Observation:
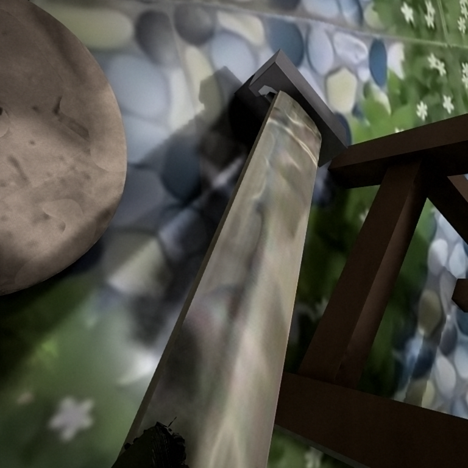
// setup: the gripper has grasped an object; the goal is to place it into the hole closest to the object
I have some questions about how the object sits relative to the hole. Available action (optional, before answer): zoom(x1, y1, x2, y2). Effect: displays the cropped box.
zoom(170, 10, 440, 280)
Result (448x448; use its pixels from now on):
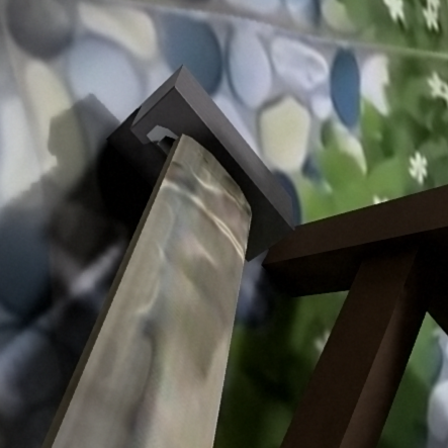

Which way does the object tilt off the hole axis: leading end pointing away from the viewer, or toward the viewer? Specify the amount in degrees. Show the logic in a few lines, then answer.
If it were straight, the object would be seen about 21° from end-on
It's seen about 24° from end-on
Its back end leans 24 - 21 = 3° away from the viewer, so its leading end points toward the viewer
Final answer: toward, 3°

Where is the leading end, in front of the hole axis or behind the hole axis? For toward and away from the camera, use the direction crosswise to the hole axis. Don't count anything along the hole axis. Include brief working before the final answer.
Leading end at [217, 176], hole at [200, 177]
Gap along the axis ≈ 7.3 mm
Pushed straight in, it lands at [218, 170]
Its miss has a component of 9.2 px toward the viewer
Scale that way ≈ 2.27 px/mm
Offset = 9.2 / 2.27 = 4.1 mm
Final answer: in front

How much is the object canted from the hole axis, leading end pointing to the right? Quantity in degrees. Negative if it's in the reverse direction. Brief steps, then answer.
Leading end at [217, 176]
50 mm back along its center line: [201, 234]
If it were straight, that would be at [210, 228]
The difference has a component of 7.7 px to the left
At about 2.78 px/mm, that's 7.7 / 2.78 = 2.8 mm
Its back end leans asin(2.8 / 50) = 3° that way, so its leading end points to the right
Final answer: 3

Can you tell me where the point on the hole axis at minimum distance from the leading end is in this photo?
[199, 183]

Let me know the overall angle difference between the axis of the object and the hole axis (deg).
4°
